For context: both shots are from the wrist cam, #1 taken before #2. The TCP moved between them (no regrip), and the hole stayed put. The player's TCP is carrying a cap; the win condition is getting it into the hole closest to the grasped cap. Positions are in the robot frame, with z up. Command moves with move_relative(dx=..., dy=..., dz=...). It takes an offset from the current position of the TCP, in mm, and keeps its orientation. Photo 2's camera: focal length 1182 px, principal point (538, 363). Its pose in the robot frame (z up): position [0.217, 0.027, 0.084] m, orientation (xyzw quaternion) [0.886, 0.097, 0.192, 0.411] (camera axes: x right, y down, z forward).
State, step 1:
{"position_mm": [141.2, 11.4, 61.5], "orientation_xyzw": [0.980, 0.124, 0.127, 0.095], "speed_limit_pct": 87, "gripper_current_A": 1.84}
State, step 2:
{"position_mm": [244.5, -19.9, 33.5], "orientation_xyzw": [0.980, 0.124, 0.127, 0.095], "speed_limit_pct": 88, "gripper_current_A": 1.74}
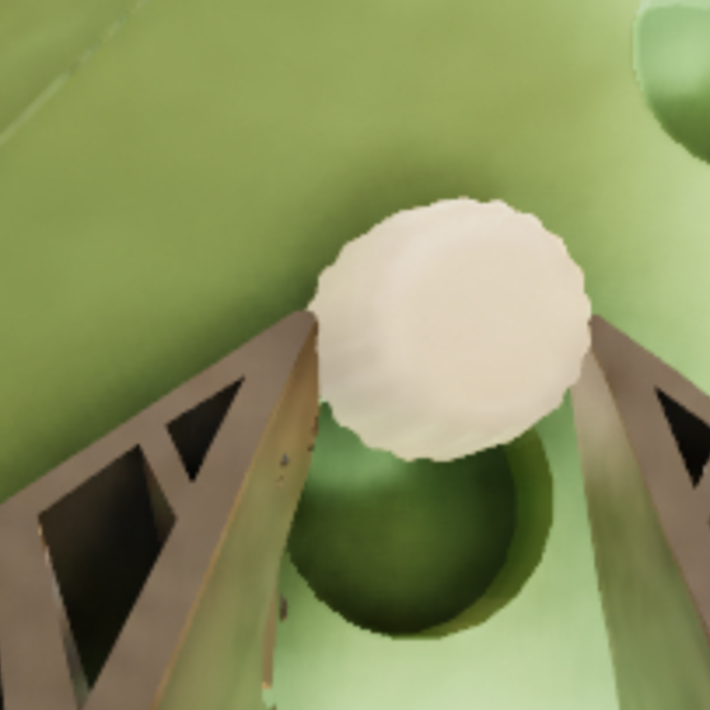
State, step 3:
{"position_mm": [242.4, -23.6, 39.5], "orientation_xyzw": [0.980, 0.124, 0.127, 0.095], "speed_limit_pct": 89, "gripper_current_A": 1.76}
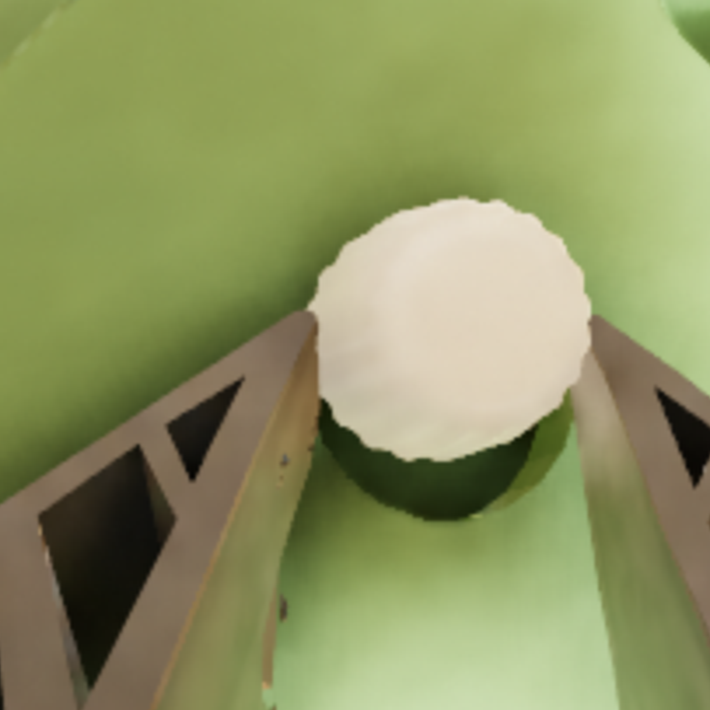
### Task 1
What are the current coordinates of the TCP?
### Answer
[242.4, -23.6, 39.5]

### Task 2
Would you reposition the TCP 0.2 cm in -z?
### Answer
move_relative(dx=0.0, dy=0.0, dz=-2.0)

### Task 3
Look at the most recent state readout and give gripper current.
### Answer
1.76 A

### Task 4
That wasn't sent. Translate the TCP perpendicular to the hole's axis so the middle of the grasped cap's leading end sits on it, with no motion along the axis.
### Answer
move_relative(dx=1.4, dy=-1.2, dz=2.4)
